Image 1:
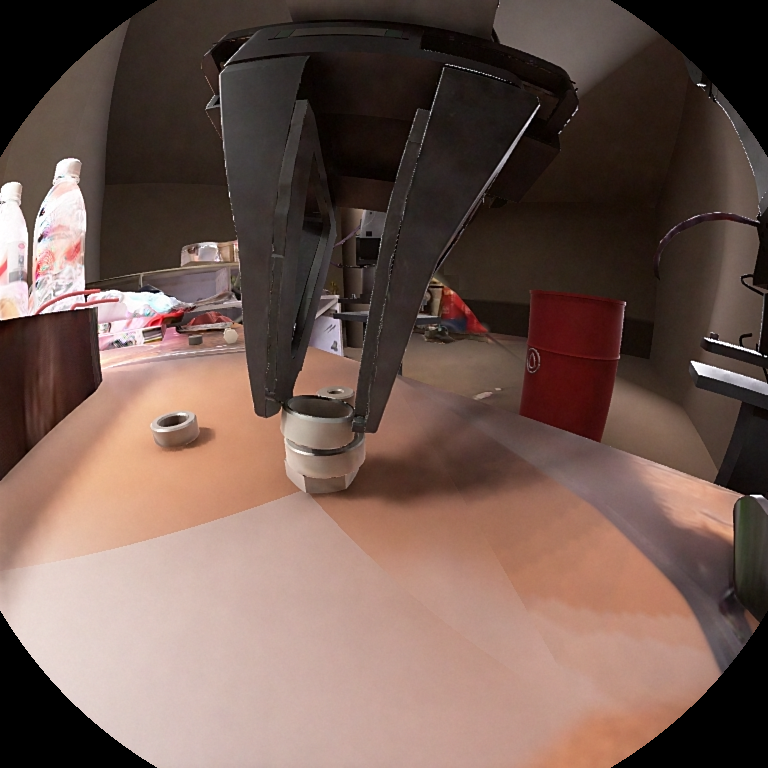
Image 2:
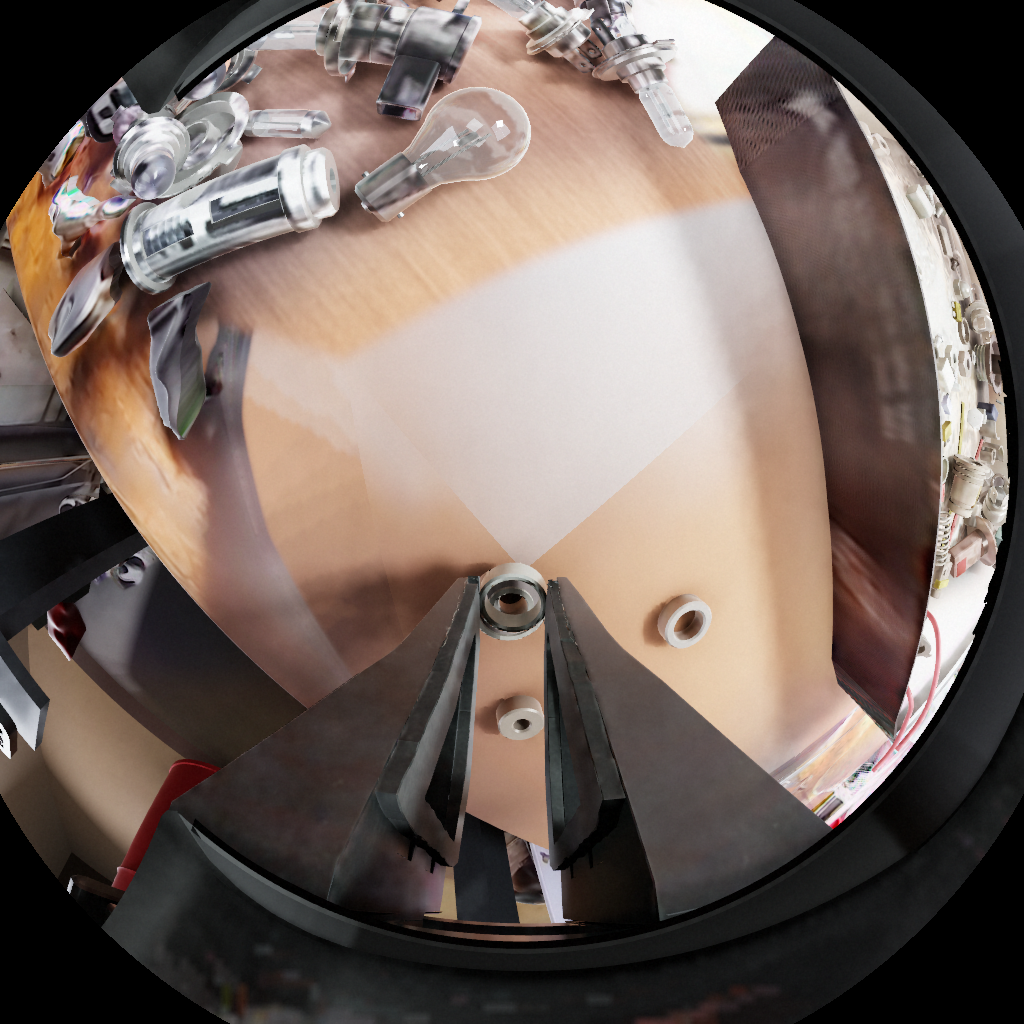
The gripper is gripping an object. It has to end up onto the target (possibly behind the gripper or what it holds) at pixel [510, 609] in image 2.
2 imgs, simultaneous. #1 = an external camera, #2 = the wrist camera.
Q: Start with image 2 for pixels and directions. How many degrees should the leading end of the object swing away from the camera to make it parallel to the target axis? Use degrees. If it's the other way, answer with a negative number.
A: +1
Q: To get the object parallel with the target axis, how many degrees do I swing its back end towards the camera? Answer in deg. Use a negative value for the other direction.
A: +1
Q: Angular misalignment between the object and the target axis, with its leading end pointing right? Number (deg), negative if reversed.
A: +10
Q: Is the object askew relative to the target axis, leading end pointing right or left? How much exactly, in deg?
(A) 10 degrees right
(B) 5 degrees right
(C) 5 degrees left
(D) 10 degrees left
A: A
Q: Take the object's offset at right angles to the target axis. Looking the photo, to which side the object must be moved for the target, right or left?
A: Left
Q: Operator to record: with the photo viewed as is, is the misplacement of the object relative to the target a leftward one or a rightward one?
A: Rightward
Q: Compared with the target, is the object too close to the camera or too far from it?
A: Too close
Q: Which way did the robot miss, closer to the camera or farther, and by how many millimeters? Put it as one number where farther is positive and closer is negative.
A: -7.4 mm
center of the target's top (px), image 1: x=324, y=433
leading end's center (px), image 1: x=317, y=433
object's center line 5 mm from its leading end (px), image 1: x=319, y=414
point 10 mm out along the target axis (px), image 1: x=321, y=398
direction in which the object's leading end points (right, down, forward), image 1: [-0.17, 0.96, 0.22]
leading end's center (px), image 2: x=513, y=591
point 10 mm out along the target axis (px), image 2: x=516, y=628
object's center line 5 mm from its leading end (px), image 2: x=512, y=601
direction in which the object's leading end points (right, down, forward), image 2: [0.03, -0.33, 0.94]
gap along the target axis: 3.8 mm
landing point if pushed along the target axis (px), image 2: x=511, y=585
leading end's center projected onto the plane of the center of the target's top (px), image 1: x=318, y=447
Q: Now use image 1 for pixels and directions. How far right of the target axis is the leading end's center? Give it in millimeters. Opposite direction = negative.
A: -1.8
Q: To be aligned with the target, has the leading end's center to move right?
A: yes
